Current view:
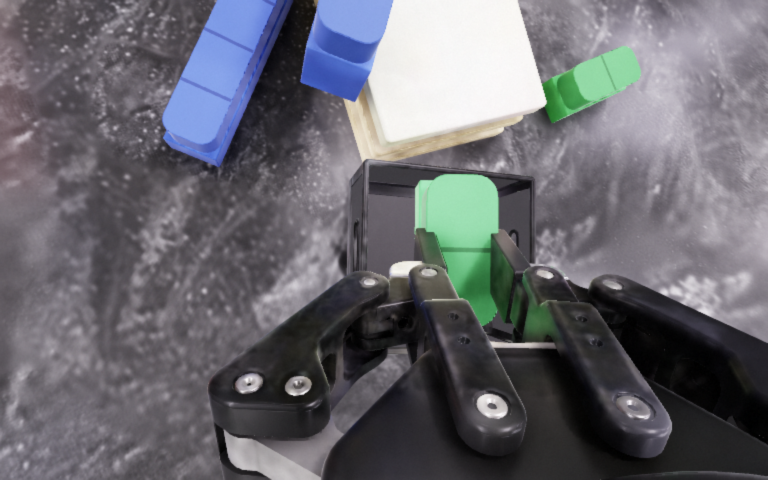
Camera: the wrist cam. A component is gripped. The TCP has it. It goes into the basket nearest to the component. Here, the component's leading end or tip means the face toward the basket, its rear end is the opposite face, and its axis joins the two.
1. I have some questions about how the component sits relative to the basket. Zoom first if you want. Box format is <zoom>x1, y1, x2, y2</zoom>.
<zoom>190, 0, 630, 440</zoom>
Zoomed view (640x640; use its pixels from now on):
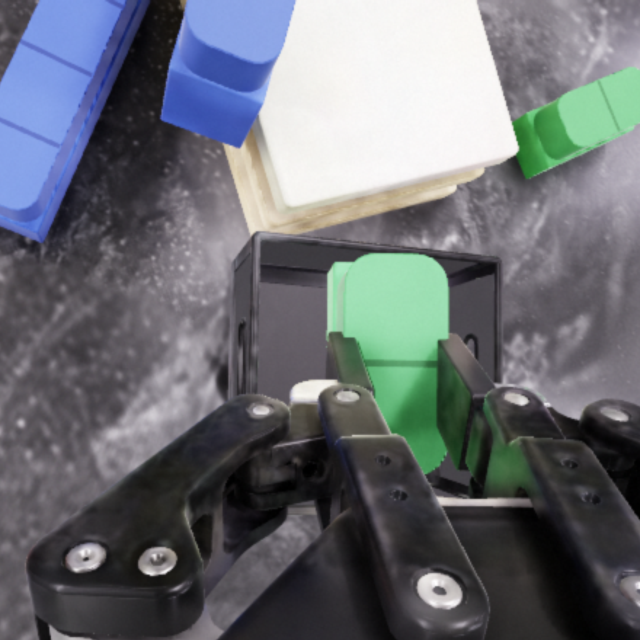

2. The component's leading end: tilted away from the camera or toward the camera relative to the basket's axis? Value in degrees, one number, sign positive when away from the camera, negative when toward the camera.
+14

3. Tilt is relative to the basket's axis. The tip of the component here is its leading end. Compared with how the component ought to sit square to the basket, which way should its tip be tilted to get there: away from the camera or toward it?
Toward it

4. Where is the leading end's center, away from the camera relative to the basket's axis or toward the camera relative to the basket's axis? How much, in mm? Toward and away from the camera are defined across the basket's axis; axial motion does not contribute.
Toward, 21 mm

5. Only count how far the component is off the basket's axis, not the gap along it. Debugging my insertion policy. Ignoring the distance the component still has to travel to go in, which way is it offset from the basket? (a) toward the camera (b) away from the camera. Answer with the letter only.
a

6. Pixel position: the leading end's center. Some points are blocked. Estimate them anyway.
(372, 366)

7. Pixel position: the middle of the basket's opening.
(384, 377)

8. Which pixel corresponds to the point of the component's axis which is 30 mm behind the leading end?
(391, 364)

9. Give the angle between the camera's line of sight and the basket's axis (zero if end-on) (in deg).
25 deg

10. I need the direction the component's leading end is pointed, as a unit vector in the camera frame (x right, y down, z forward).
[-0.02, 0.05, 1.00]

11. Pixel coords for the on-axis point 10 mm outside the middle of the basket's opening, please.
(395, 377)

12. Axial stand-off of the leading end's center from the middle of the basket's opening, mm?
37 mm

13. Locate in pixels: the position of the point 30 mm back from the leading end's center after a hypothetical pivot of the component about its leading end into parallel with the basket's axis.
(415, 363)

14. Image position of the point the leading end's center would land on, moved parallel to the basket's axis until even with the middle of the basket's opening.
(334, 369)

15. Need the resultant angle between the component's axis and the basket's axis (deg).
14 deg
